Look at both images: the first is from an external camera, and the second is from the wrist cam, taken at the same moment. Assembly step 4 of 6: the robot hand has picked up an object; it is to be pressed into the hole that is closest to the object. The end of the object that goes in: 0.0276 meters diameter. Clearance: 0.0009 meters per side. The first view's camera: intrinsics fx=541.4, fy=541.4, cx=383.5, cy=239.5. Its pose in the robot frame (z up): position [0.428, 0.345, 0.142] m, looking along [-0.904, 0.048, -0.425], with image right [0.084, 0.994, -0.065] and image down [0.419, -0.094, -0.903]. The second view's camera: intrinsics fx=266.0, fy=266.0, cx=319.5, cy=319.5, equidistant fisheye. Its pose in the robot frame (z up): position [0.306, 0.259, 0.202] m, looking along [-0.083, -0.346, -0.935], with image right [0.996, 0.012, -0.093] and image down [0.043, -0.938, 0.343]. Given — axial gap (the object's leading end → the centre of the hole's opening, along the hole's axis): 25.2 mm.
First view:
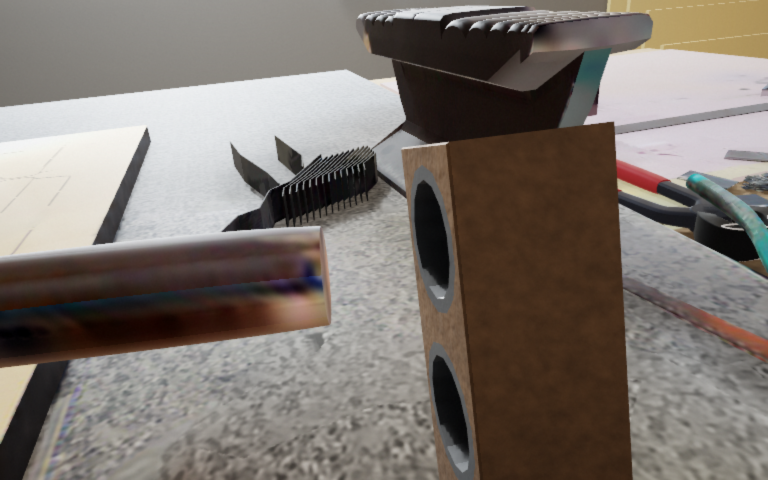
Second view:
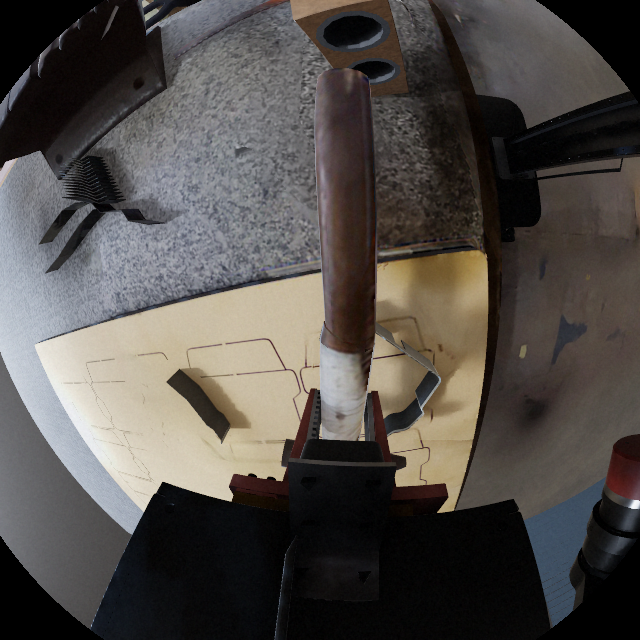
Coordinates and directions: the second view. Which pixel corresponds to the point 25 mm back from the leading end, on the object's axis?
(344, 121)
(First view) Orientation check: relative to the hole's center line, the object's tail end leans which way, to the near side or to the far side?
far side
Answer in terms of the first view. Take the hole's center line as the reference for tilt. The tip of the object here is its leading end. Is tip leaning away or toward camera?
toward
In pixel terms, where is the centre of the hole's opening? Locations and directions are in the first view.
(430, 239)
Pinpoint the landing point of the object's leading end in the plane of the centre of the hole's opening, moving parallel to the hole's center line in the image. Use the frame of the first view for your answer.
(421, 260)
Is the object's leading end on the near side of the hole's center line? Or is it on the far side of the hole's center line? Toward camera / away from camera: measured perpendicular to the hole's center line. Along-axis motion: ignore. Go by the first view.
far side
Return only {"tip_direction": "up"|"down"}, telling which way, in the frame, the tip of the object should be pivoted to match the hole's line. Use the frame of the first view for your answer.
{"tip_direction": "up"}
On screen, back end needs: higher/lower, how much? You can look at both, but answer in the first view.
Lower, 3.1°
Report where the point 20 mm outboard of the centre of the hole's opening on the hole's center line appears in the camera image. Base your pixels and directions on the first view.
(349, 252)
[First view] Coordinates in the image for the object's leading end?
(327, 275)
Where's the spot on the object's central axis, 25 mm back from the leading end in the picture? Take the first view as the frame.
(229, 285)
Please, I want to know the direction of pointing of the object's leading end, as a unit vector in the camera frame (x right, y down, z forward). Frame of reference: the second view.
[-0.01, -0.94, -0.34]
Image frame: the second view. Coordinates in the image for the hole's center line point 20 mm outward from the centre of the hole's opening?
(360, 60)
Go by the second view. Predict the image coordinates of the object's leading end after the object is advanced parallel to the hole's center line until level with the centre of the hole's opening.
(336, 45)
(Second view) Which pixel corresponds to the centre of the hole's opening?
(353, 33)
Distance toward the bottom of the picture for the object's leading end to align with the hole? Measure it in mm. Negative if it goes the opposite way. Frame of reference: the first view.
-4.7
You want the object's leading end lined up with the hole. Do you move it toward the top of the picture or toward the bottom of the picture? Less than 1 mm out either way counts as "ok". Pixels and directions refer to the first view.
up
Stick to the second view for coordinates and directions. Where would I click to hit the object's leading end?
(343, 80)
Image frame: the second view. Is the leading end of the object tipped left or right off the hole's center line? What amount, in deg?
right, 6.4°
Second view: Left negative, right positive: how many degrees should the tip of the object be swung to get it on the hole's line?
-6.4°
